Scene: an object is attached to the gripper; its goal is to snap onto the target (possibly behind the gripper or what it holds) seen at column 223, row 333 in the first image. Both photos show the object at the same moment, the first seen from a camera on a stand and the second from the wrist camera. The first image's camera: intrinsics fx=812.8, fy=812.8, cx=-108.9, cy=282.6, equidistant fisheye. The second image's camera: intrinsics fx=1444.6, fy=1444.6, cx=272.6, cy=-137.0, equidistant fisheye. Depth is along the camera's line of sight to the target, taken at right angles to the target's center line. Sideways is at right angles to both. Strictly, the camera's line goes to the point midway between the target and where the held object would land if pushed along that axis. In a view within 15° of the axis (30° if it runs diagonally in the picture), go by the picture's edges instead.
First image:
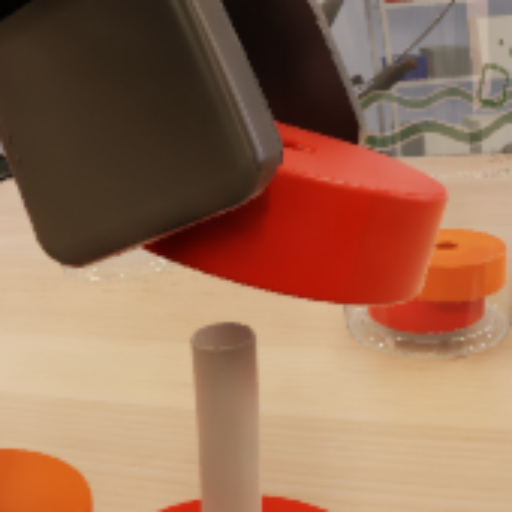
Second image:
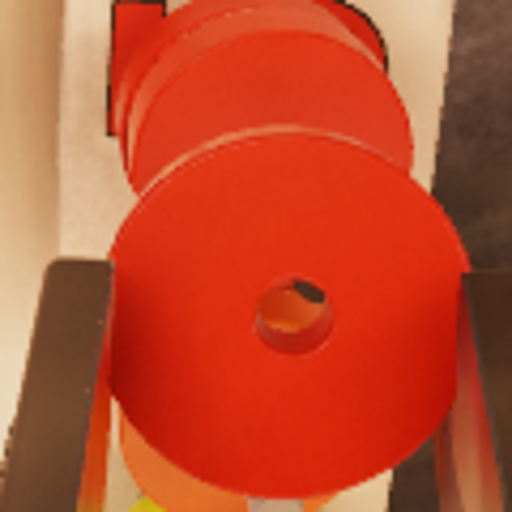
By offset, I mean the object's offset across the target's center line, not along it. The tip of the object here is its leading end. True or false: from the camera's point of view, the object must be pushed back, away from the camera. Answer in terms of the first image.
False
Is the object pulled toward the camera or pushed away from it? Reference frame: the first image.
pushed
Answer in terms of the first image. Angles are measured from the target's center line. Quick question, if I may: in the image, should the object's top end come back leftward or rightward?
It should come back 19° leftward.
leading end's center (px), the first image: (253,236)
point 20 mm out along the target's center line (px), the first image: (202,135)
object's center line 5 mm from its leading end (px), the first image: (264,189)
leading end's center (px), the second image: (283,301)
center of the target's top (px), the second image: (324,278)
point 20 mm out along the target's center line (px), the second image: (362,374)
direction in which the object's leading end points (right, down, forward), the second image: [-0.04, 0.10, 0.99]
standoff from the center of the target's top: 8.4 mm
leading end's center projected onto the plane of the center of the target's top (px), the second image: (271,263)
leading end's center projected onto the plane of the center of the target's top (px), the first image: (259,313)
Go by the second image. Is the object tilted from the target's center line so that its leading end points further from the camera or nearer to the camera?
further
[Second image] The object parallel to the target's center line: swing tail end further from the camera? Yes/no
yes
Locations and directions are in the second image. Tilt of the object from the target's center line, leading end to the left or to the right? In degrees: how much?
right, 1 degree
